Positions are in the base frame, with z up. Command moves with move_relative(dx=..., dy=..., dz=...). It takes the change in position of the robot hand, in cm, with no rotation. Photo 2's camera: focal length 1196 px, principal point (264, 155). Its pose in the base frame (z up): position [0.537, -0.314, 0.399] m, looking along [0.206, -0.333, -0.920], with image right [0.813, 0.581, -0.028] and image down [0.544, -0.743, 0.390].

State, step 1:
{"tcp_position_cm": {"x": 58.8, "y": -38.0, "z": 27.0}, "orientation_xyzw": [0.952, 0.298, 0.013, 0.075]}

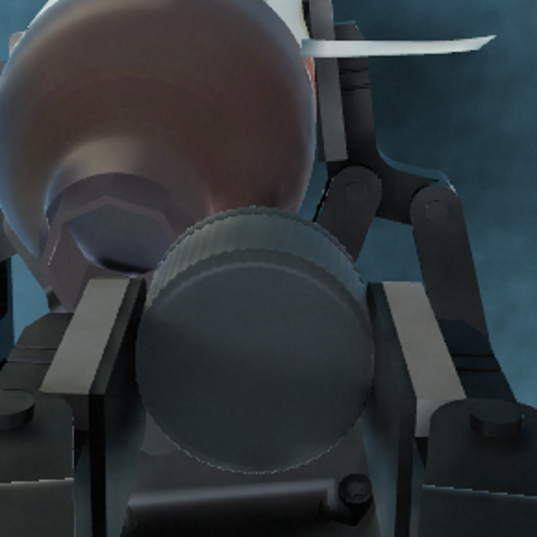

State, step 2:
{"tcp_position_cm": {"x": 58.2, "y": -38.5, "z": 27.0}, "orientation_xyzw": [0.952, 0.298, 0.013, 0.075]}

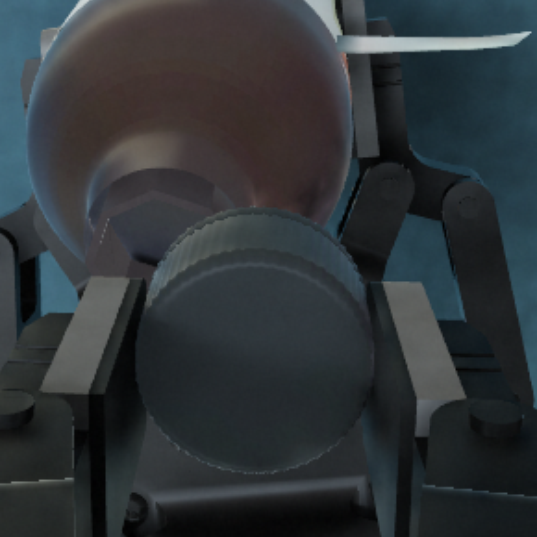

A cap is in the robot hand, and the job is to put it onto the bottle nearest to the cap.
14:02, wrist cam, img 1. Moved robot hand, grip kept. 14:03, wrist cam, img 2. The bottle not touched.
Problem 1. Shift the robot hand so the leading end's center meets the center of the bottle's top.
move_relative(dx=-0.9, dy=-1.5, dz=-2.8)

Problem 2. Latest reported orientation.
[0.952, 0.298, 0.013, 0.075]
